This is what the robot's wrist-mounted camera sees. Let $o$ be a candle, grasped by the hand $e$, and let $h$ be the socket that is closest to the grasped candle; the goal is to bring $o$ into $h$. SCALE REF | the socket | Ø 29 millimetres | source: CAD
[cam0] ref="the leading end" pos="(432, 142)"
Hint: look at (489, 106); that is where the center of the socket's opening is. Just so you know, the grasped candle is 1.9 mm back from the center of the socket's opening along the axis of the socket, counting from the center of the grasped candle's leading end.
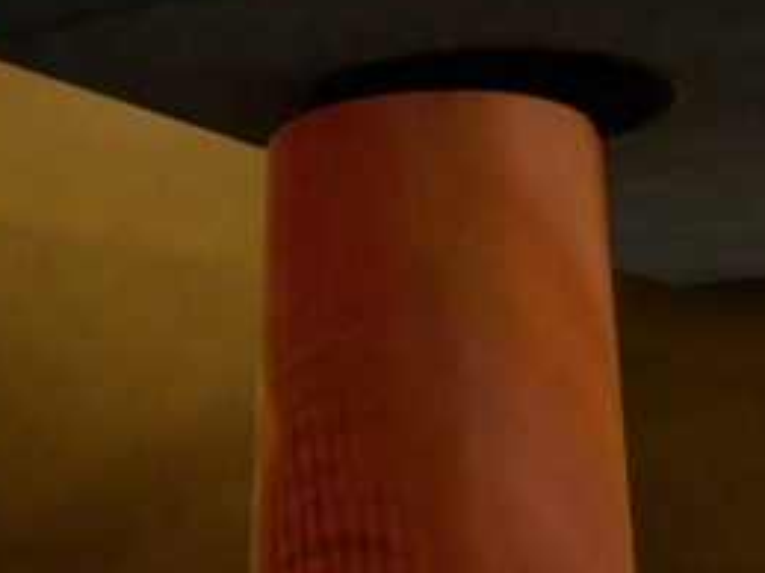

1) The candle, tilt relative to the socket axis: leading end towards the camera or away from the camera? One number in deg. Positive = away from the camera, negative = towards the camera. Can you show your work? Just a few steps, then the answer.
If it were straight, the candle would be seen about 76° from end-on
It's seen about 74° from end-on
Its tail end leans 76 - 74 = 2° towards the camera, so its leading end points away from the camera
Final answer: +2
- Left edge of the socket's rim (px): (301, 113)
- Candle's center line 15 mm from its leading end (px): (439, 345)
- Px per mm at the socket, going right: 12.9
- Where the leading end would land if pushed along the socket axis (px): (432, 117)
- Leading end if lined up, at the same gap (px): (490, 131)
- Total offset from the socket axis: 5.2 mm
